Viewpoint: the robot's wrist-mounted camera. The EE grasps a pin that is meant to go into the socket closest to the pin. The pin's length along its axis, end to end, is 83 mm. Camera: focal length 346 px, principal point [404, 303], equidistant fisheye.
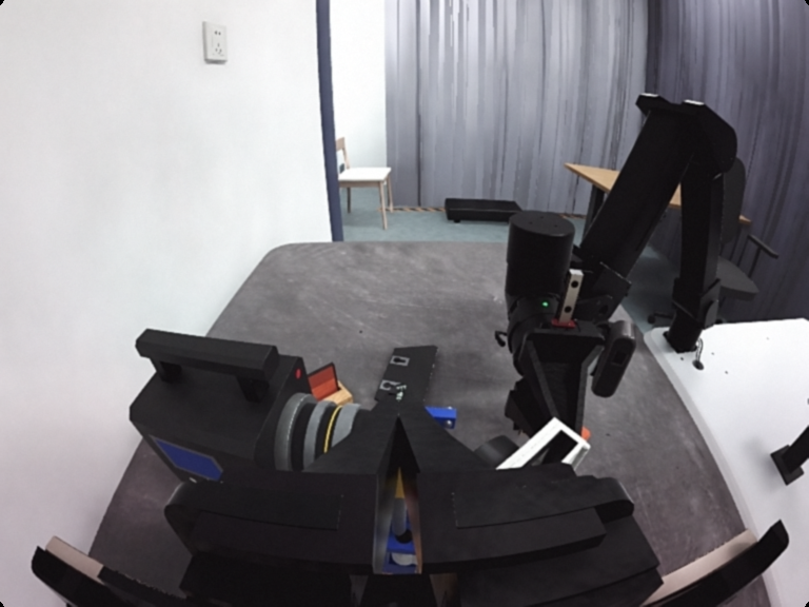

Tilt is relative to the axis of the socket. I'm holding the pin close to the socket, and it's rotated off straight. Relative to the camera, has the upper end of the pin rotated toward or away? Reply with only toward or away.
away
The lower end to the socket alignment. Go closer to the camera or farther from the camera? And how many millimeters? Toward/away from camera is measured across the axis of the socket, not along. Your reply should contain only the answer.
closer, 1.8 mm
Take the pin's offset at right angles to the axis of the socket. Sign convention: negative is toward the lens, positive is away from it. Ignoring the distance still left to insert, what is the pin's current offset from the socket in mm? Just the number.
1.8
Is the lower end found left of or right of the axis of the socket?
left
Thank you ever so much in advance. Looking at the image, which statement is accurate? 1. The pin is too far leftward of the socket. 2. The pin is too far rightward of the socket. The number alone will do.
1
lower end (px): [398, 532]
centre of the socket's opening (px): [404, 535]
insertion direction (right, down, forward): [0.01, 0.83, 0.56]
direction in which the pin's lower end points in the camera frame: [-0.01, 0.88, 0.47]
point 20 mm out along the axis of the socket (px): [403, 523]
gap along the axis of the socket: 0.9 mm
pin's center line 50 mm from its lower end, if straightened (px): [396, 495]
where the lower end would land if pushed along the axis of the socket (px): [399, 533]
